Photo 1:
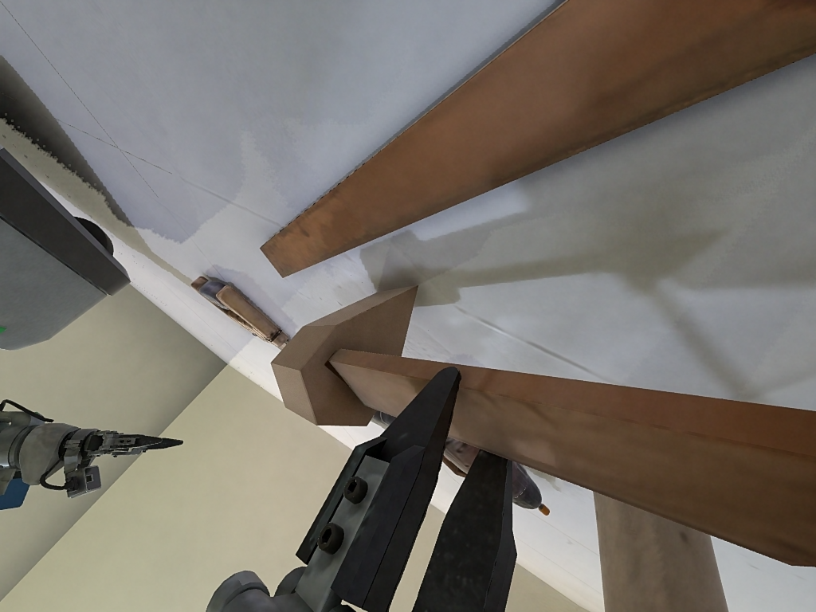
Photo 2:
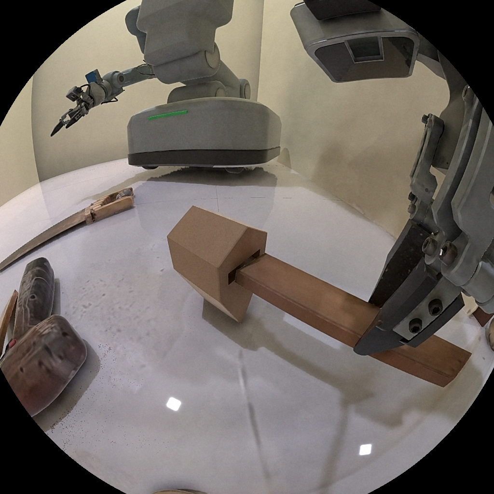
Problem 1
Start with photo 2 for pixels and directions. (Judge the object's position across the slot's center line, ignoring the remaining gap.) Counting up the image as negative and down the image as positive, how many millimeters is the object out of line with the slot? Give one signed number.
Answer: -1.6 mm

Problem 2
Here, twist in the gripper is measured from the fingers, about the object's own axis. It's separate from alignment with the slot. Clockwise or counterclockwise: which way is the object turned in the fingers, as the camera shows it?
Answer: clockwise

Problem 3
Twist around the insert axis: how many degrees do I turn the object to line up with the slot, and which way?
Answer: 9°, counterclockwise

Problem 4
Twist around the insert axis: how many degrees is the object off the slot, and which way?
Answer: 9°, clockwise
